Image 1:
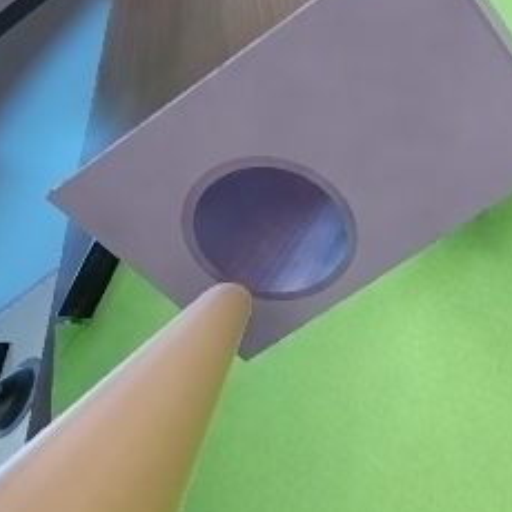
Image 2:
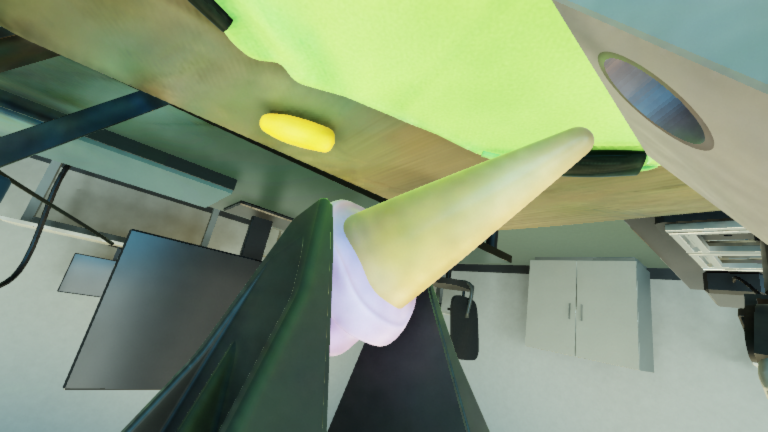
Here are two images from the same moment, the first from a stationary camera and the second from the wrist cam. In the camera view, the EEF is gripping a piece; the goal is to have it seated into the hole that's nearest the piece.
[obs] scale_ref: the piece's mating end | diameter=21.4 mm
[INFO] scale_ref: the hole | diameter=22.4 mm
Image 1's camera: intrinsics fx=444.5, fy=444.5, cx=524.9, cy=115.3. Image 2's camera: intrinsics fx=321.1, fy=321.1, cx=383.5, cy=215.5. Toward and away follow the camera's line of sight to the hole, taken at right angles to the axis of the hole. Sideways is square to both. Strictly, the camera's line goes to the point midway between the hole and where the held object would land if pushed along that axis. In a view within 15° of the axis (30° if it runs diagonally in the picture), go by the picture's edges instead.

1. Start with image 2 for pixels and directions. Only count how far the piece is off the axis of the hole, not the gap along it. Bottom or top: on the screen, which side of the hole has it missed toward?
top

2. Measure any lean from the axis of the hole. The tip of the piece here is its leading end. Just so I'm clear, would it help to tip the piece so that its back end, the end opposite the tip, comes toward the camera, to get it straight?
No

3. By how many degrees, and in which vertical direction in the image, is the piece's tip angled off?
10° down

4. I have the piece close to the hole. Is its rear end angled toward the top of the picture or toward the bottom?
Top

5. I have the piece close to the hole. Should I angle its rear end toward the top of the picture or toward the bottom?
Bottom
